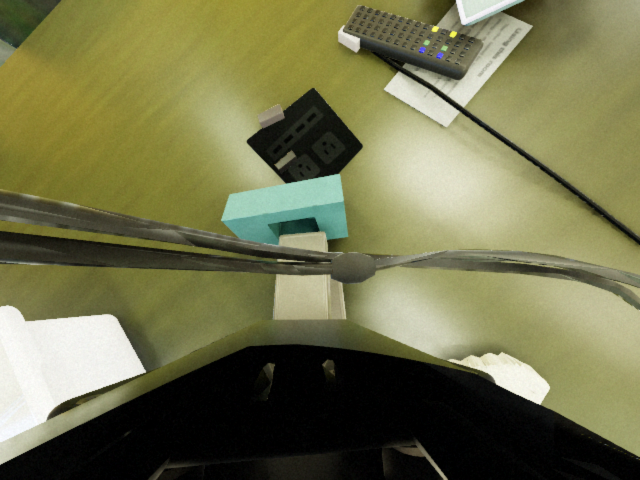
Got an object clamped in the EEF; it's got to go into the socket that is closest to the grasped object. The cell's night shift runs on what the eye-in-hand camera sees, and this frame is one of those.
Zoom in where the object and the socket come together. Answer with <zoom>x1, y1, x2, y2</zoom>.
<zoom>200, 180, 370, 350</zoom>
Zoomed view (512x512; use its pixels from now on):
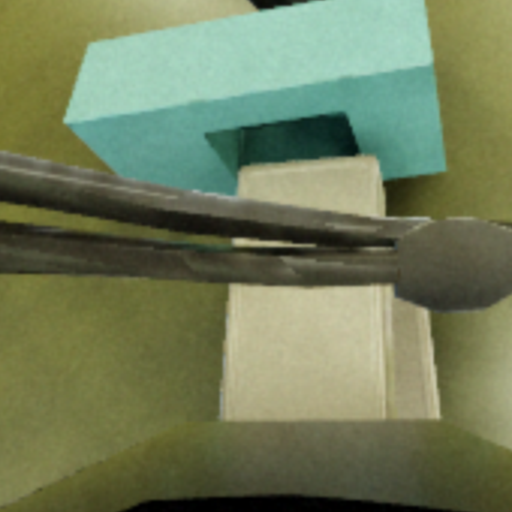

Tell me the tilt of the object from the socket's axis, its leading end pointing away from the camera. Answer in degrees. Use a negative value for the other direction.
-6.1

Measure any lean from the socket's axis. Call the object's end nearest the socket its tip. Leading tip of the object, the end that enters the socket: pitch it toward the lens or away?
Away

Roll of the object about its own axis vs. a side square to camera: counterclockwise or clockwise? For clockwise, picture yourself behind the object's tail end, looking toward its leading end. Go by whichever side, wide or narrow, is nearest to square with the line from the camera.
counterclockwise

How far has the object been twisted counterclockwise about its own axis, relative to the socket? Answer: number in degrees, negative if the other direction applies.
-4.0

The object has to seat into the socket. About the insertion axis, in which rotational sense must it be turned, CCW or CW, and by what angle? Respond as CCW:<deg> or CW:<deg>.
CCW:4.0

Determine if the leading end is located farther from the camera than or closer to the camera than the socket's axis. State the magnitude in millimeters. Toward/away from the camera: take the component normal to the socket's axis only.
7 mm farther

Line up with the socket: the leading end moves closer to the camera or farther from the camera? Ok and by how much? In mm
7 mm closer

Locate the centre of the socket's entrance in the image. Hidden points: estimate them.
(286, 149)

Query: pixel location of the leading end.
(315, 177)

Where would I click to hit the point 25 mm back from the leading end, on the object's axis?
(314, 245)

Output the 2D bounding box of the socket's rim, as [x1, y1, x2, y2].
[201, 110, 364, 181]

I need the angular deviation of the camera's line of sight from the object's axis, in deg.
62.9

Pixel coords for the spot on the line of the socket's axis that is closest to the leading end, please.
(285, 165)

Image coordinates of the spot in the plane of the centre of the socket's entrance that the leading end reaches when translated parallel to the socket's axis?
(315, 161)
